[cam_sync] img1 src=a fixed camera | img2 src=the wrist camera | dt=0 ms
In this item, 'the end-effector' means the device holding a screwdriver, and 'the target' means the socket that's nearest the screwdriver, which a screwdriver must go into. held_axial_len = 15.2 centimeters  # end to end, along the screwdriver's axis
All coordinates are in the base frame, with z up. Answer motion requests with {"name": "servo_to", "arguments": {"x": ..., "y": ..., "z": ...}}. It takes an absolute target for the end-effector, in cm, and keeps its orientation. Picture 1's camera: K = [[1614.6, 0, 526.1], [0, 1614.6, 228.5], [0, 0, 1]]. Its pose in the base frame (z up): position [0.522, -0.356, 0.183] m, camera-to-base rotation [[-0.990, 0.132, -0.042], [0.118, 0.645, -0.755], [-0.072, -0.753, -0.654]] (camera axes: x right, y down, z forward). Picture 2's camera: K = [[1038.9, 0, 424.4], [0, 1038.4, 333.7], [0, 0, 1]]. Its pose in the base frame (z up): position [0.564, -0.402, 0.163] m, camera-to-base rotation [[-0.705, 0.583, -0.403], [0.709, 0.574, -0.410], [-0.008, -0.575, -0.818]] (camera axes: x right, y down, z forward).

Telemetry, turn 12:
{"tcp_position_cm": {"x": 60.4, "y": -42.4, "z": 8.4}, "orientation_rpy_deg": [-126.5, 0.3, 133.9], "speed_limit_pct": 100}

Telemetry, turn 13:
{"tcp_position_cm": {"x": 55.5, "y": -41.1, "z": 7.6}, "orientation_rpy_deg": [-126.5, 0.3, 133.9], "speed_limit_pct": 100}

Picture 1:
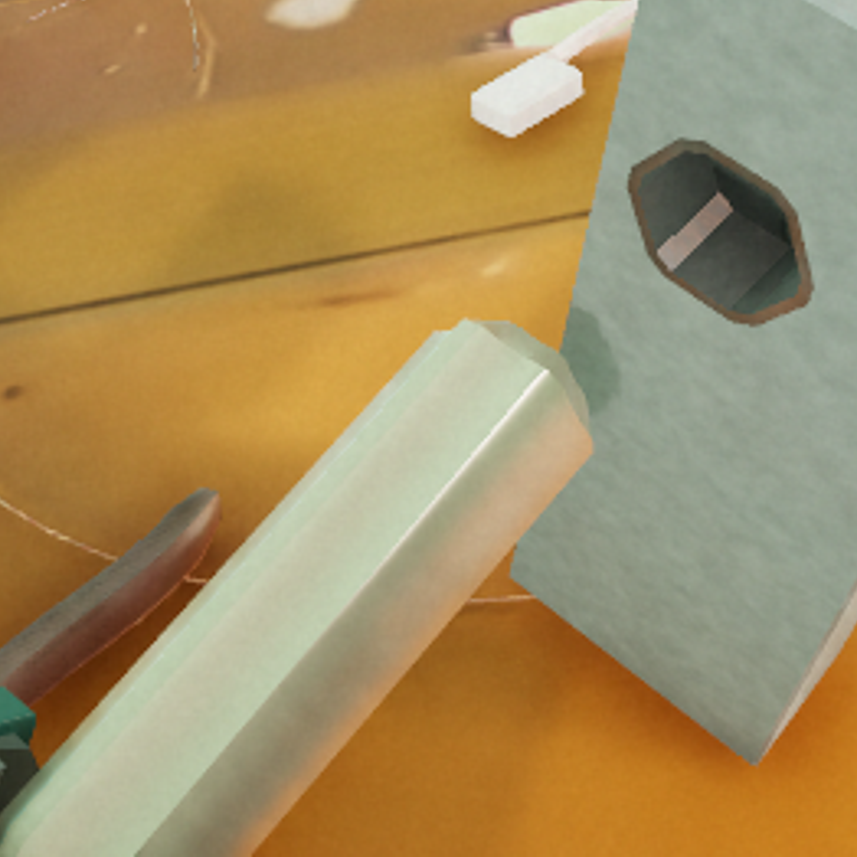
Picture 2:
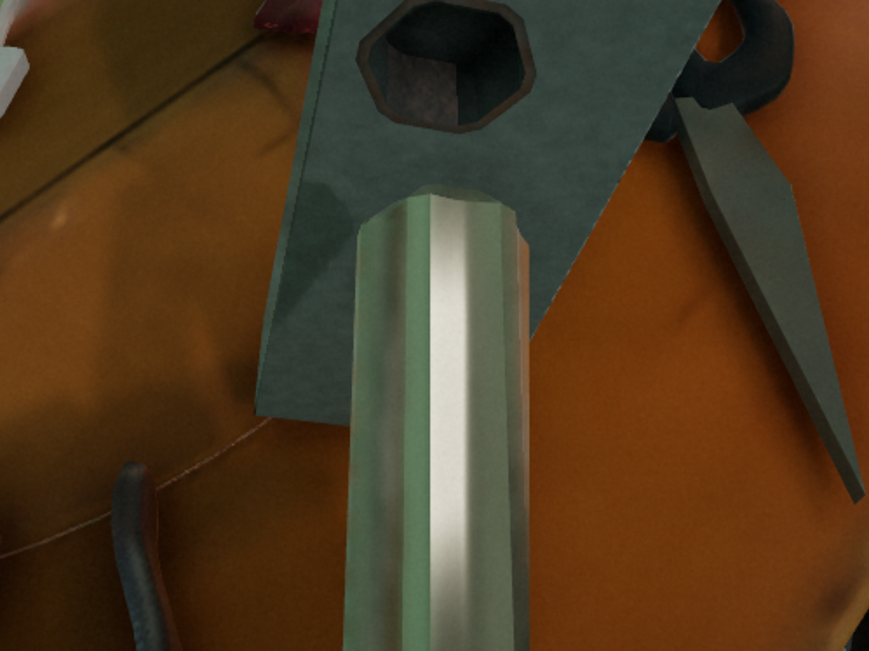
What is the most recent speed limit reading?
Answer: 100%

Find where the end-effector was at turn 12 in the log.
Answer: {"x": 60.4, "y": -42.4, "z": 8.4}

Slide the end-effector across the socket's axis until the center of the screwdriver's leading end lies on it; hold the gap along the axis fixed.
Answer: {"name": "servo_to", "arguments": {"x": 55.4, "y": -41.0, "z": 7.1}}
